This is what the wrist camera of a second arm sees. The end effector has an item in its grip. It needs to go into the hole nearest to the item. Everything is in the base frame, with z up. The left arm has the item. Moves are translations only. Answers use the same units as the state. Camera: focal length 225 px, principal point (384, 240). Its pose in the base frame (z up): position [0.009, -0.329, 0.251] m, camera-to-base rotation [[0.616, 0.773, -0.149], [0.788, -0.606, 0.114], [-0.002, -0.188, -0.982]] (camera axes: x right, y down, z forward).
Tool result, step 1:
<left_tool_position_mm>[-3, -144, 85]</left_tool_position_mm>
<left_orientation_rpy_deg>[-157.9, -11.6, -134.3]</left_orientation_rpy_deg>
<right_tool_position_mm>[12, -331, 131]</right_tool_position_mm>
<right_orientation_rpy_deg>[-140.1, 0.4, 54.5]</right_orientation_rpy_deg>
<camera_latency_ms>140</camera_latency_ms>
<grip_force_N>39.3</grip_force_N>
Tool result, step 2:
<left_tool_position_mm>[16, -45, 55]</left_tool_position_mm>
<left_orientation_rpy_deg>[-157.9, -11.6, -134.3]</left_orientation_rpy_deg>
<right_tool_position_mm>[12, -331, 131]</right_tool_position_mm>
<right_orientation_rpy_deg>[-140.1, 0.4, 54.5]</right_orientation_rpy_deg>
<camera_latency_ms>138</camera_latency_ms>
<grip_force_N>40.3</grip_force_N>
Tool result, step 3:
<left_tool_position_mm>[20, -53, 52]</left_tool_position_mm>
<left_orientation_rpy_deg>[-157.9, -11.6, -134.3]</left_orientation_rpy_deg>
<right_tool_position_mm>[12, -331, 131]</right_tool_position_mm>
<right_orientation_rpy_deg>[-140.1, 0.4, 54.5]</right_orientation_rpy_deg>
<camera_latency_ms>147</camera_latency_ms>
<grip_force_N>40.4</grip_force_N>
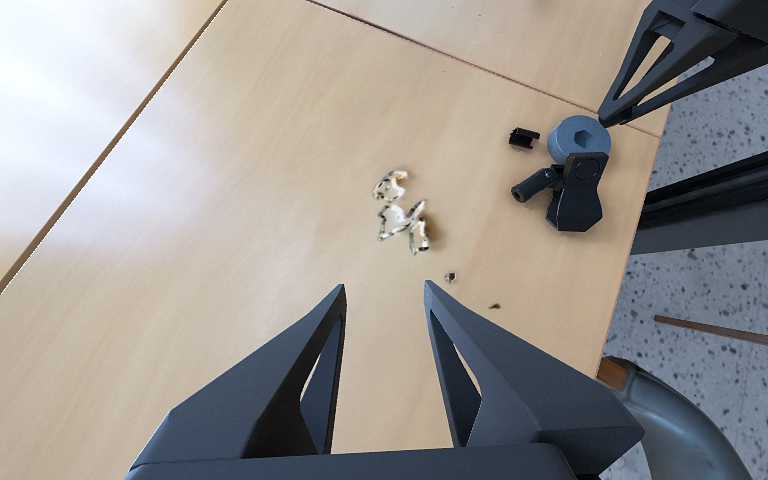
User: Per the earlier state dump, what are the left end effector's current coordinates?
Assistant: [20, -53, 52]
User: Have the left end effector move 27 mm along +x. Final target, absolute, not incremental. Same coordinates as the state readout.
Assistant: [47, -53, 52]
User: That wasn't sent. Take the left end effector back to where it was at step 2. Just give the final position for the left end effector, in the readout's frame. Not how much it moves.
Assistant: [16, -45, 55]
